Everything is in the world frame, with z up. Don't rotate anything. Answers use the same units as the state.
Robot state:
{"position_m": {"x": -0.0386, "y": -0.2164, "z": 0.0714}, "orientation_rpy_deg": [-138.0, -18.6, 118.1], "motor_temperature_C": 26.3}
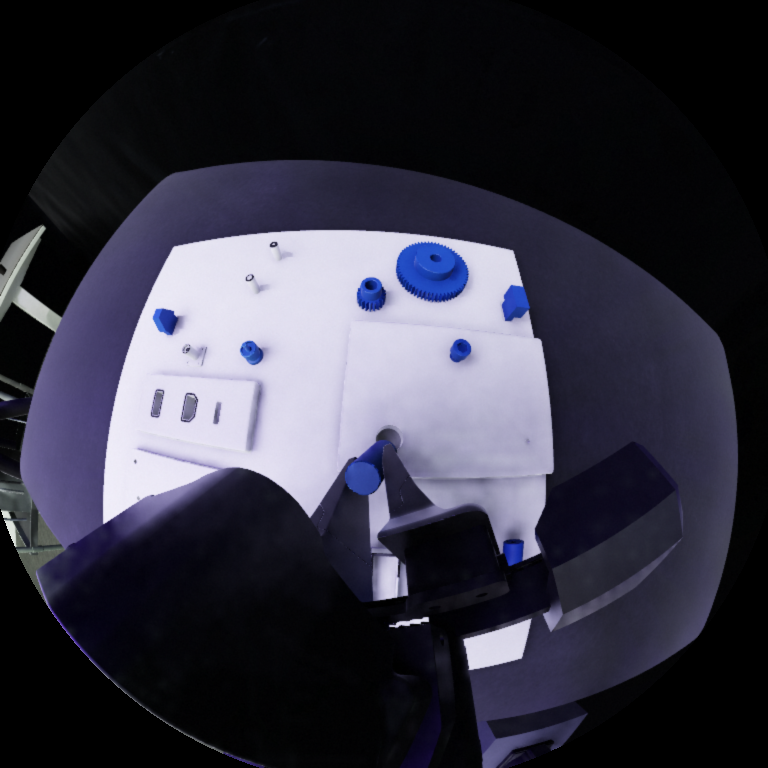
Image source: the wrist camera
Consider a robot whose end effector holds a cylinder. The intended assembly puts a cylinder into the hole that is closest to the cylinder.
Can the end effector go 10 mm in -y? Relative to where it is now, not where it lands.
{"x": 0.0000, "y": -0.0100, "z": 0.0000}
